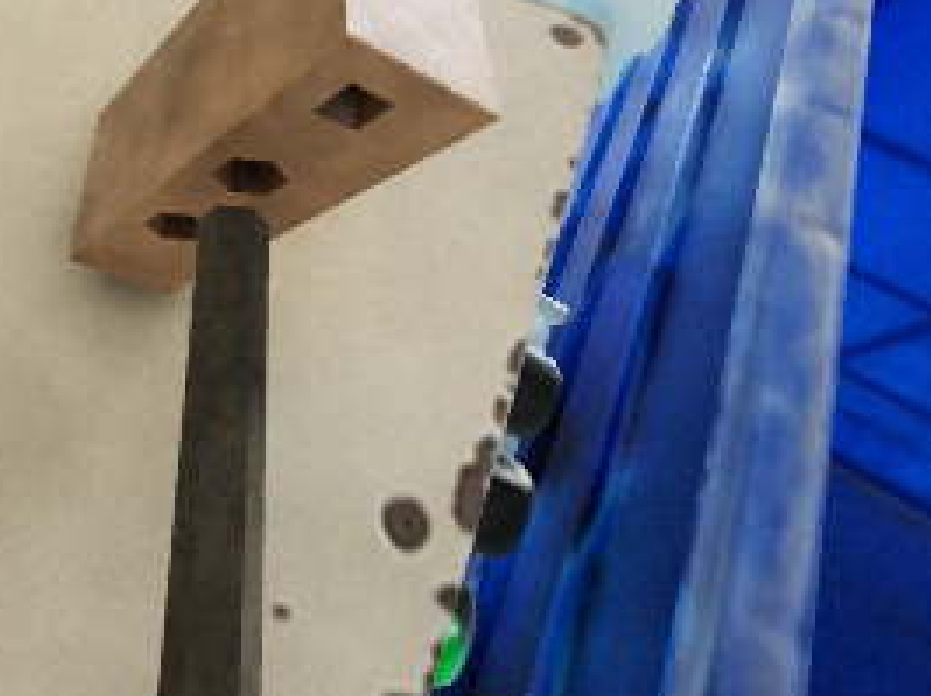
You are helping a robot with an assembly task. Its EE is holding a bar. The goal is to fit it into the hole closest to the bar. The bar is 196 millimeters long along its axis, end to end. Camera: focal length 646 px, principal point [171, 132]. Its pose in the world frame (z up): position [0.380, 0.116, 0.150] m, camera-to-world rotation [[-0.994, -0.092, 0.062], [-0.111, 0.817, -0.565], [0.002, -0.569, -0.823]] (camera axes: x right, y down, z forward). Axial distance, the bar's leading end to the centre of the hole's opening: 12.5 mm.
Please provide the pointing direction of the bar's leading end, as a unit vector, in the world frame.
[0.01, -1.00, -0.01]

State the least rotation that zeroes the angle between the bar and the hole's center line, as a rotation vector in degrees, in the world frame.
[-1, 0, 0]

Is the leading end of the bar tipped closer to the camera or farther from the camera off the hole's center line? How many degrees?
farther, 1 degree

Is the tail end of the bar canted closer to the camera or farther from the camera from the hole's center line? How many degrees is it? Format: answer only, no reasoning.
closer, 1 degree

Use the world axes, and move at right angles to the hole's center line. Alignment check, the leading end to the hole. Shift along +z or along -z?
-z

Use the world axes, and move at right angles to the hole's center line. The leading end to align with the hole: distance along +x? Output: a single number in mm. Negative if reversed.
-3

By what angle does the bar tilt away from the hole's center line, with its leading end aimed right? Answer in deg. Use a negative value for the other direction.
0

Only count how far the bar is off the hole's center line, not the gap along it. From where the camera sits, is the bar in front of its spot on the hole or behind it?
in front

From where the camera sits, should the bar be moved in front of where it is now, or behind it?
behind

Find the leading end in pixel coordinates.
[234, 221]

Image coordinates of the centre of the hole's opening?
[250, 177]

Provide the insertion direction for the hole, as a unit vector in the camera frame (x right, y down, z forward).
[0.11, -0.82, 0.57]

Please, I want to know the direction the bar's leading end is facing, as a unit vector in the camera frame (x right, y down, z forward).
[0.10, -0.81, 0.57]

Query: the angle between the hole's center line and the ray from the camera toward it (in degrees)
59 degrees

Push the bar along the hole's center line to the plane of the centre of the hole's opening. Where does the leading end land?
[239, 149]
